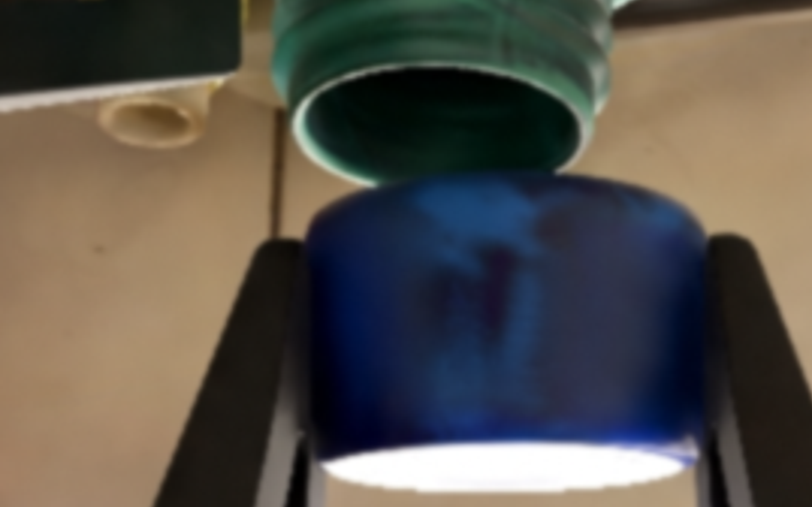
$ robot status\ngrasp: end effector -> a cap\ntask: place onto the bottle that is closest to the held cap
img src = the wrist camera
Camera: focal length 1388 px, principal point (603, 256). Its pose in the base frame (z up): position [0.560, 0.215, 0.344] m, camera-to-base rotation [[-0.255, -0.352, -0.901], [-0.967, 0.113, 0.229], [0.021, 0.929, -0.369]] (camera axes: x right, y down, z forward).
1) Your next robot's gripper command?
Tilt the cap's back end 6° closer to the camera, pivoting on its leading end. Move the cap 6 mm left. Then slide it straight on.
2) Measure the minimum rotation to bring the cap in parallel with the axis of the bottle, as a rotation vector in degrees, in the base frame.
[1, 5, 0]
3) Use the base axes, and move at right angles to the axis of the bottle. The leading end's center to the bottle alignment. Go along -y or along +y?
+y
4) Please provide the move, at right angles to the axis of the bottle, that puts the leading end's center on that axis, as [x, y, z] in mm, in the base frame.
[1.4, 5.8, 0.0]
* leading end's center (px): (508, 236)
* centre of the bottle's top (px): (442, 135)
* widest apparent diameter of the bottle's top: 308 px
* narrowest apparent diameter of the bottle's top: 139 px
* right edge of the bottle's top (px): (594, 138)
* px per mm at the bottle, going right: 11.3
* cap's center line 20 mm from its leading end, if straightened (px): (507, 463)
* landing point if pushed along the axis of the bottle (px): (508, 133)
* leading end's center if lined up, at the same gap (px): (439, 237)
